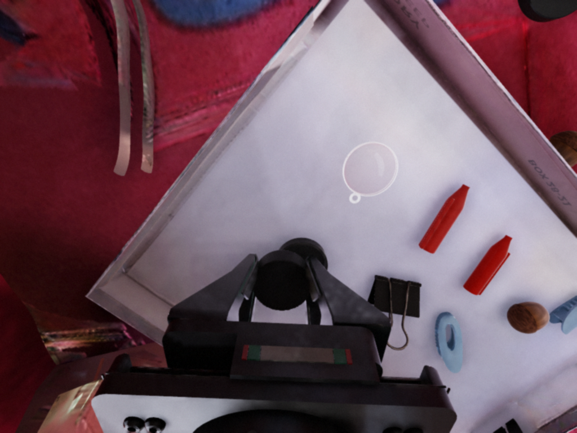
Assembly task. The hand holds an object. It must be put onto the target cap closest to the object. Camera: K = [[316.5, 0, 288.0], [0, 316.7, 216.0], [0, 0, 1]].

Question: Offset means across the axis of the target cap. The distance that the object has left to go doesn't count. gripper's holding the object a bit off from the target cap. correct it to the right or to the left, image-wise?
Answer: to the right

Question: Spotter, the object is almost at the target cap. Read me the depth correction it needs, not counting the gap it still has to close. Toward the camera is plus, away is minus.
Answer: +1.0 mm

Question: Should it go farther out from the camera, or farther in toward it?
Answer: Farther in toward the camera, 1.0 mm.
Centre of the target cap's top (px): (301, 266)
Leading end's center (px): (282, 274)
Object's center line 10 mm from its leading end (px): (281, 283)
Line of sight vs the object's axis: 30°
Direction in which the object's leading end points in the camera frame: [0.00, -0.33, 0.94]
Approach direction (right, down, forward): [-0.01, -0.33, 0.94]
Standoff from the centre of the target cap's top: 6.5 mm
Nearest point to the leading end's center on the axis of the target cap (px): (302, 272)
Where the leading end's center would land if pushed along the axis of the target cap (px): (282, 268)
